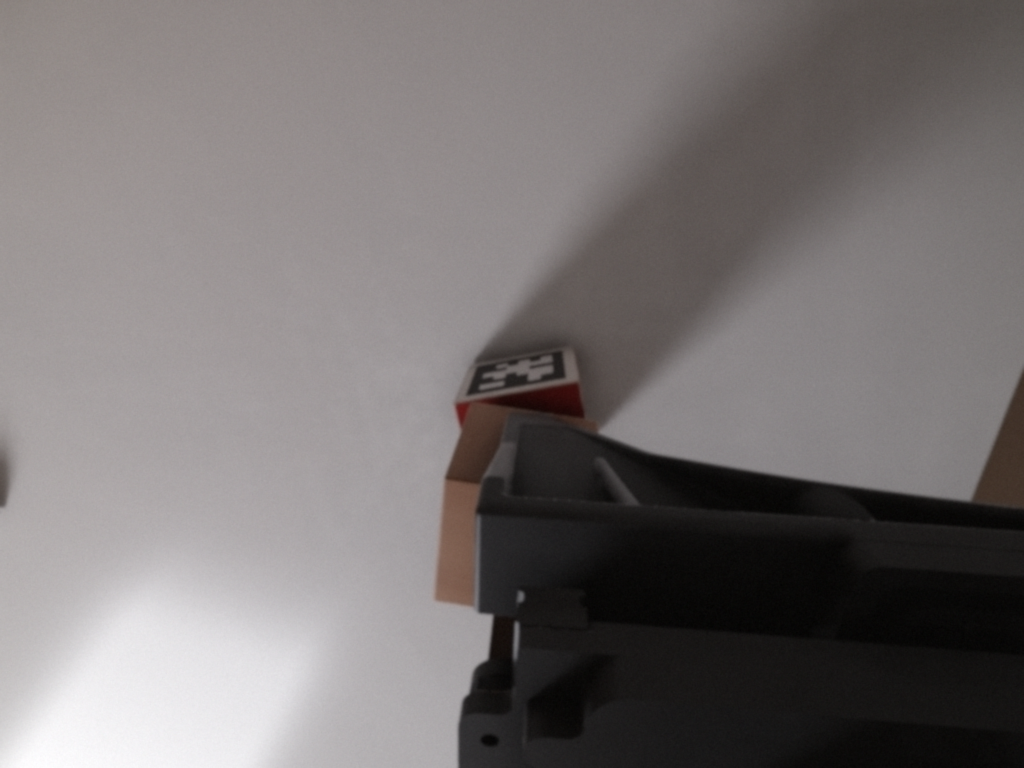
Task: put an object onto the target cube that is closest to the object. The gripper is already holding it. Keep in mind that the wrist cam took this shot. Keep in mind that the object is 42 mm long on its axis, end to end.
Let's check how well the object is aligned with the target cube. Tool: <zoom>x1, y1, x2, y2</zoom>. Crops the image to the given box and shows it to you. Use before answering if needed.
<zoom>340, 340, 640, 640</zoom>
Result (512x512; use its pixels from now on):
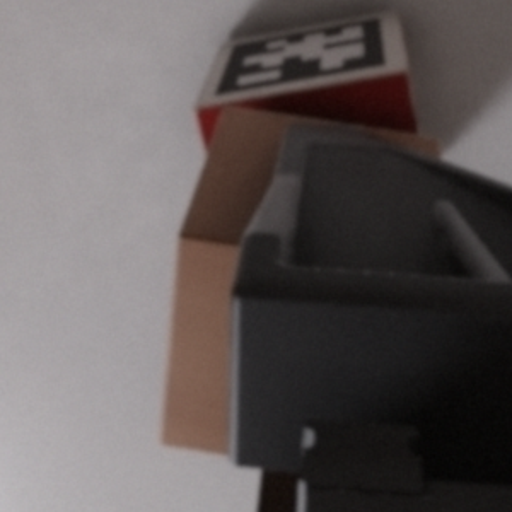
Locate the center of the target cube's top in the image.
(320, 188)
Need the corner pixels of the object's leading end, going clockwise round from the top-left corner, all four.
(224, 103), (443, 136), (404, 313), (204, 281)
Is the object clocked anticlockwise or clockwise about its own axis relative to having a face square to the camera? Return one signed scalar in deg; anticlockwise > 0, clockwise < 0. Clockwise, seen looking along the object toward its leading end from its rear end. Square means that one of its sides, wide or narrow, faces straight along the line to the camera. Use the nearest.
-3
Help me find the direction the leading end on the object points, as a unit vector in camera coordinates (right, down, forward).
[0.08, -0.39, 0.92]
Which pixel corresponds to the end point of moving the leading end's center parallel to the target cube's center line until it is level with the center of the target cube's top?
(318, 206)
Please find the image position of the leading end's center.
(318, 212)
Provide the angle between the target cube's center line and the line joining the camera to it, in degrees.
26 deg
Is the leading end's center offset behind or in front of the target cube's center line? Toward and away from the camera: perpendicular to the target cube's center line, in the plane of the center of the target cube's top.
behind
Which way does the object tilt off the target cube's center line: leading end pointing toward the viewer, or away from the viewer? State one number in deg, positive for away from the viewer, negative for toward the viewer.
-4
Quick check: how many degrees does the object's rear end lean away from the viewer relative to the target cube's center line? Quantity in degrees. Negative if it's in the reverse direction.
4
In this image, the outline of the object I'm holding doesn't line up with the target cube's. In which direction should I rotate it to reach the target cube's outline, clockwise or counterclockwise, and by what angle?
Counterclockwise, 20°.
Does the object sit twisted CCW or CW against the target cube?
It sits twisted 20° CW.
